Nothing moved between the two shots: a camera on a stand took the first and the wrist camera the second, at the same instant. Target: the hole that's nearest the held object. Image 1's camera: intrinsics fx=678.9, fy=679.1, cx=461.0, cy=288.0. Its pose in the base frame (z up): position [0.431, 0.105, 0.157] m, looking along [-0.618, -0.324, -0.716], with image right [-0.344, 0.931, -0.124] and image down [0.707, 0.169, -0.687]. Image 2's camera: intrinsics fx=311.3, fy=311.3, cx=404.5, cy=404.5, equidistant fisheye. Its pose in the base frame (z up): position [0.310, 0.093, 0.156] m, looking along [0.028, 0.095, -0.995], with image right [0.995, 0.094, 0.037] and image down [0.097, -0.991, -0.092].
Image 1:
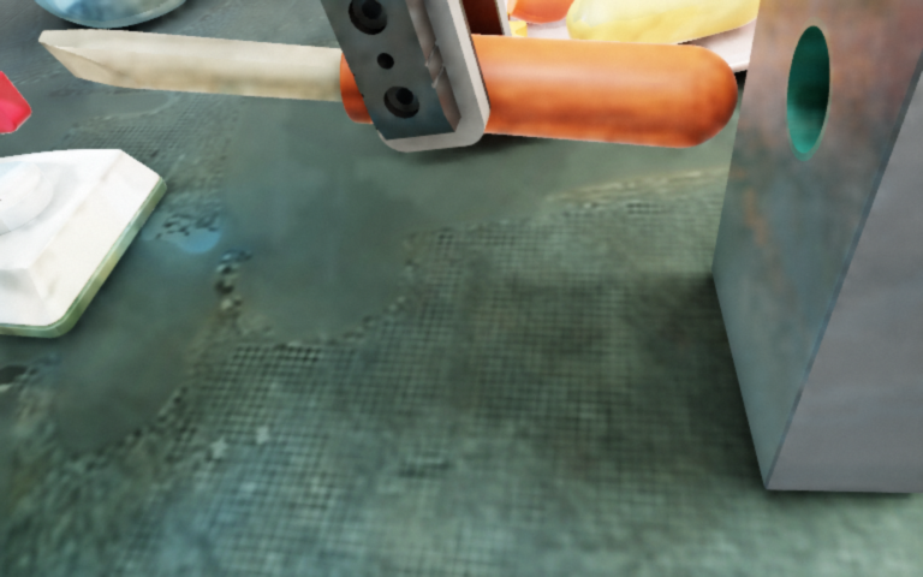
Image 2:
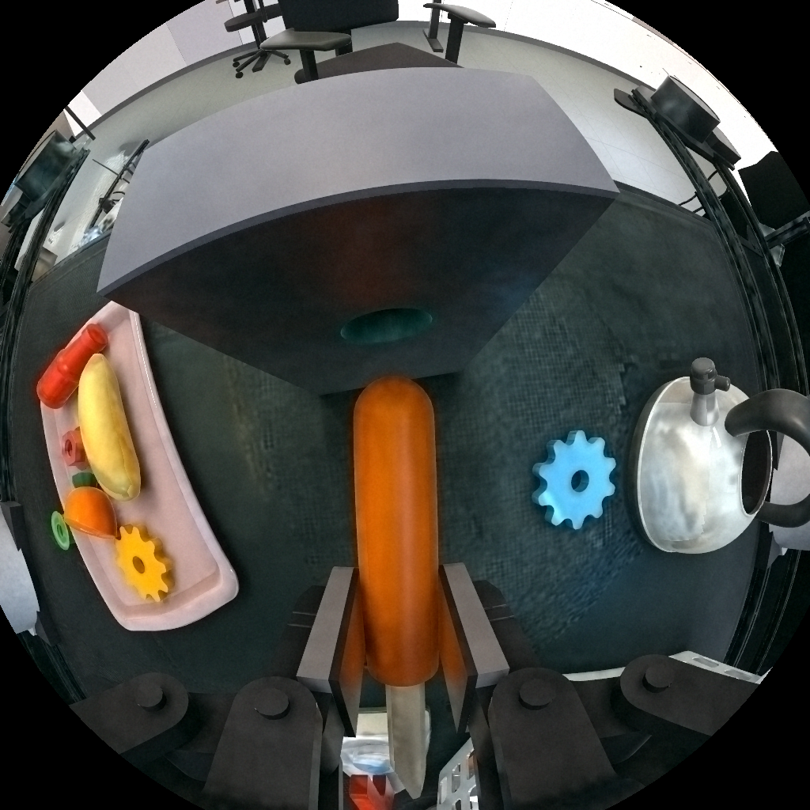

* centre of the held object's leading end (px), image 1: (737, 101)
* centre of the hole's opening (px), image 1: (806, 90)
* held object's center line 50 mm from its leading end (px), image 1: (479, 84)
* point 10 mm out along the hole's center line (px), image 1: (749, 94)
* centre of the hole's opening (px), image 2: (386, 327)
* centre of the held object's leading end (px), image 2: (392, 376)
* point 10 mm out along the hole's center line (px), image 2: (393, 367)
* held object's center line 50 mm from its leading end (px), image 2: (398, 582)
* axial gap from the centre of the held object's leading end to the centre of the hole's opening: 11.9 mm
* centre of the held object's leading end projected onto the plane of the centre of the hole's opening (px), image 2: (385, 329)
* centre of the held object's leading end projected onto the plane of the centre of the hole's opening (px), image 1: (803, 97)
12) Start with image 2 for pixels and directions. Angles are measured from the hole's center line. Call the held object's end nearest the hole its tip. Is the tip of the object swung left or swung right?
It's swung right.
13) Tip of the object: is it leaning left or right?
Right.
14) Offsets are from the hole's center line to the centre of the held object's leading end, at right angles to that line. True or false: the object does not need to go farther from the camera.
True
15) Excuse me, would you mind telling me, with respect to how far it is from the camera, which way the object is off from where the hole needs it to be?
Too far from the camera
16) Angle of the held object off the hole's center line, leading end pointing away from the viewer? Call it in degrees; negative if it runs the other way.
4
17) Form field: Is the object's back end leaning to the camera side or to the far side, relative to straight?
The back end leans 4° to the camera side.
